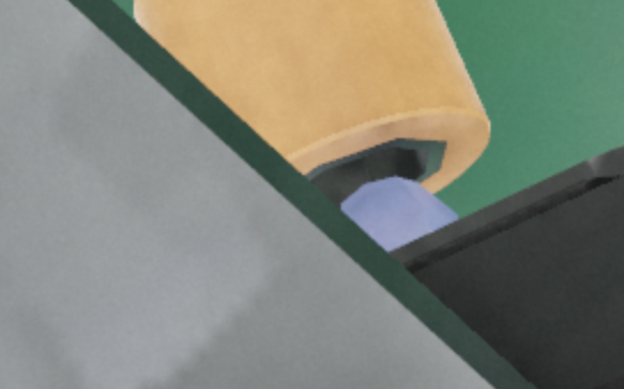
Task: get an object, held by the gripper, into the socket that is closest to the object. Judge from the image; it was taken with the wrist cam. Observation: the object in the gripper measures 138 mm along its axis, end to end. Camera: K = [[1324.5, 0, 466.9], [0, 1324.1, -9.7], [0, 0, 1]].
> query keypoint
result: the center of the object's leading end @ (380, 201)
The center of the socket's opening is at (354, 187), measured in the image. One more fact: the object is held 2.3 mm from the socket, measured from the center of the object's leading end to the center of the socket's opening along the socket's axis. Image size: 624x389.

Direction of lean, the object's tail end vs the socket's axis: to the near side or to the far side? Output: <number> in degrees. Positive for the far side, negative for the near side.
-13.7

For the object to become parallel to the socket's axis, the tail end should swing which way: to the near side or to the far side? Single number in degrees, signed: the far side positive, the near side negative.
13.7
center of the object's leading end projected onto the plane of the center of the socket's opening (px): (373, 184)

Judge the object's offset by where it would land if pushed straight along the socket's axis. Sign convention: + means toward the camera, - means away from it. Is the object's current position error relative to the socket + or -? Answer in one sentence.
The error is -.

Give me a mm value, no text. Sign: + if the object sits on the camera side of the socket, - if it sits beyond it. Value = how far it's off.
-1.7
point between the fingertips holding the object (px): (440, 335)
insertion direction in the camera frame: [-0.38, -0.83, 0.41]
